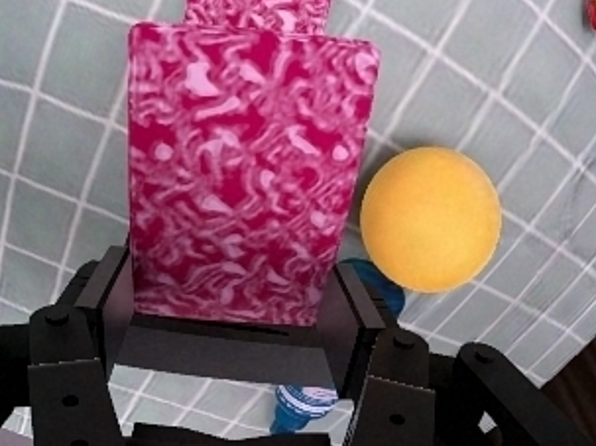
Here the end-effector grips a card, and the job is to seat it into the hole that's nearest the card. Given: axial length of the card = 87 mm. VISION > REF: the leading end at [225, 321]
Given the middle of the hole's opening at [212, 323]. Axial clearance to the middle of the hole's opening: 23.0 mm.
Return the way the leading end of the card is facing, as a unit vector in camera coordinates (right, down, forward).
[-0.08, 0.85, 0.53]
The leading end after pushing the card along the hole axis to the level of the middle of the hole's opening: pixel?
[214, 365]
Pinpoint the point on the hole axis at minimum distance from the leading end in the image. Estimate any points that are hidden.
[222, 278]
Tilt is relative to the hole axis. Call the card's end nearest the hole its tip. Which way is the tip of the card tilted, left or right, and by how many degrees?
Right, 5 degrees
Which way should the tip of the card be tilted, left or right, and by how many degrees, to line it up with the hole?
Left, 5 degrees
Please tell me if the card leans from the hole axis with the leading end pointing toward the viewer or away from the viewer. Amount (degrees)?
0 deg
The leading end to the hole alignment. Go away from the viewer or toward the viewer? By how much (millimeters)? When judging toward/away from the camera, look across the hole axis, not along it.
19.6 mm away
